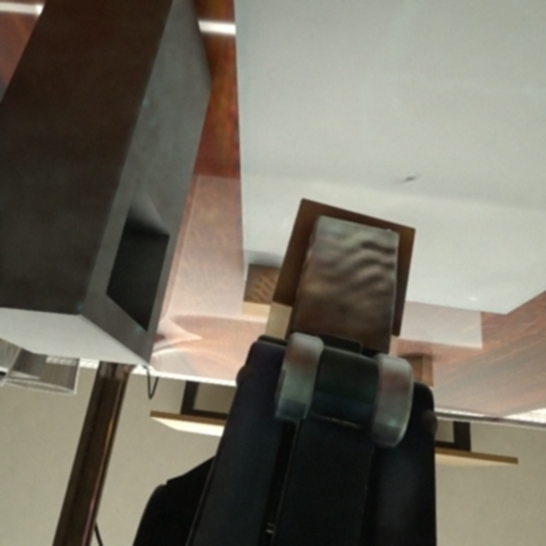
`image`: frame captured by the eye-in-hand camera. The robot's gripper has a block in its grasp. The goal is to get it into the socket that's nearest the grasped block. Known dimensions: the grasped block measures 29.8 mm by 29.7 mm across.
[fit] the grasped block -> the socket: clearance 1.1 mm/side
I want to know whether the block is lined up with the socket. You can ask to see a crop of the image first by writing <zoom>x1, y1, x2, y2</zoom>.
<zoom>70, 100, 410, 440</zoom>
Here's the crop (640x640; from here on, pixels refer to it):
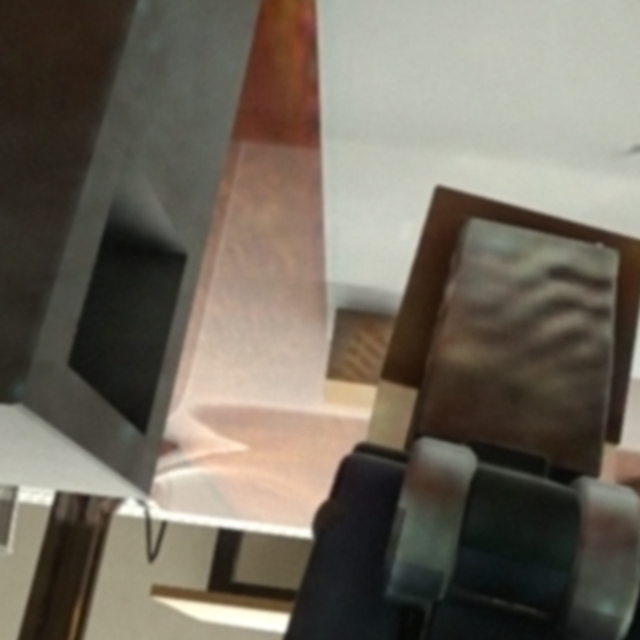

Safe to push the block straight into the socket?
No. Swing the block's rear end 10° up in the image and 3° toward the camera, pivoting on its leading end. Twist it 4° counterclockwise, as seen from its rear end. Shift the block 1.7 mm toward the camera. Then guide it straight in.

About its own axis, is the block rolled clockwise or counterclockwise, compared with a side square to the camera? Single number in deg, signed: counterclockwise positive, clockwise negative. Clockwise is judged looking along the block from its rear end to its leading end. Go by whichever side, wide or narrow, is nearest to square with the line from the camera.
-26
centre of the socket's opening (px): [137, 300]
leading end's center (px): [397, 324]
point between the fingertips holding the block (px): [514, 302]
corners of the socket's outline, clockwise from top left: [127, 143], [188, 254], [145, 437], [66, 364]
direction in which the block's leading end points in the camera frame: [-0.96, -0.27, 0.04]
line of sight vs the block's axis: 89°
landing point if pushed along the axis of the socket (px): [141, 301]
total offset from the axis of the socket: 1.7 mm
